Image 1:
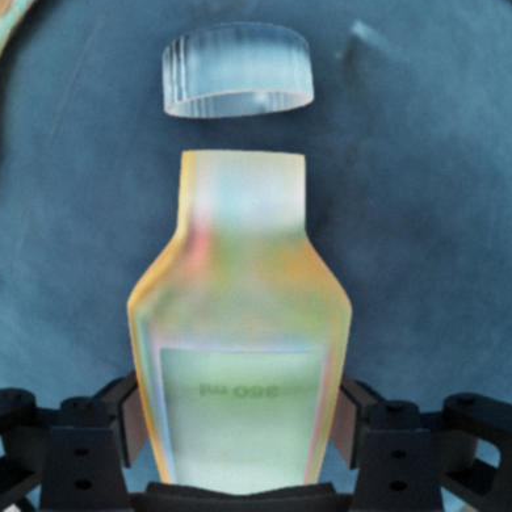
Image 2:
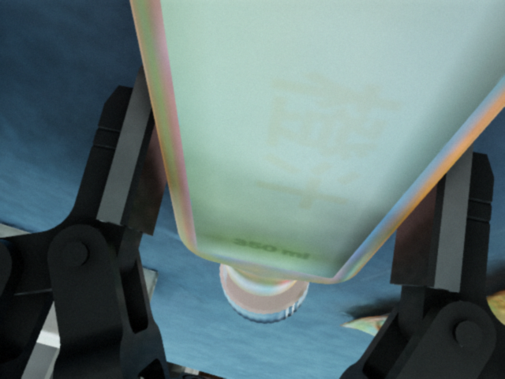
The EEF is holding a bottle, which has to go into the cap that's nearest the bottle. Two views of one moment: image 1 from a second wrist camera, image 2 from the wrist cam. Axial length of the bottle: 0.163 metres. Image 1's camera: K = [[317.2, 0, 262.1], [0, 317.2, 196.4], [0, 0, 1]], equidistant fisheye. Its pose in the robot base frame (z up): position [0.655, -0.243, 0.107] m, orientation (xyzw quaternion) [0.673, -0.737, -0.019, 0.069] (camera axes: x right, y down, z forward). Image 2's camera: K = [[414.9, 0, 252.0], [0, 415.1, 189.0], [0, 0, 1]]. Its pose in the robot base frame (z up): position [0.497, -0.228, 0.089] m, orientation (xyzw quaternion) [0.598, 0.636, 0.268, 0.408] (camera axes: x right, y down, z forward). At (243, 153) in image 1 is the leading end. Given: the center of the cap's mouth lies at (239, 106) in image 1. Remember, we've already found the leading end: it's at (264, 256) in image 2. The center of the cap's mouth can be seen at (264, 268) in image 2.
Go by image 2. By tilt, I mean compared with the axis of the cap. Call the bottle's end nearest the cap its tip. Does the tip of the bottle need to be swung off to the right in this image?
Yes.

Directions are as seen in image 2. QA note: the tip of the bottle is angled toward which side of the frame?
Left

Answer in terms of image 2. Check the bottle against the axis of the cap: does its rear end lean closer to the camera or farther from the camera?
closer

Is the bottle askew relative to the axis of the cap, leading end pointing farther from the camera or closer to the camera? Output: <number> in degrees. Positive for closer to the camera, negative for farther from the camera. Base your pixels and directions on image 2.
-2.8
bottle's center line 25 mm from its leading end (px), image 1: (240, 244)
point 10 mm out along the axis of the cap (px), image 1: (242, 142)
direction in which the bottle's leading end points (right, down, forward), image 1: [0.04, -1.00, -0.09]
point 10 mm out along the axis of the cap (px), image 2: (264, 259)
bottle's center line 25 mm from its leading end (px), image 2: (270, 232)
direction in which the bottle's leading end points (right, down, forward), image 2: [-0.07, 0.50, 0.86]
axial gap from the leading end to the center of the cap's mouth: 13.2 mm
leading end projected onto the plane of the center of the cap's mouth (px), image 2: (264, 268)
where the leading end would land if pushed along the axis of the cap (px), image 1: (239, 105)
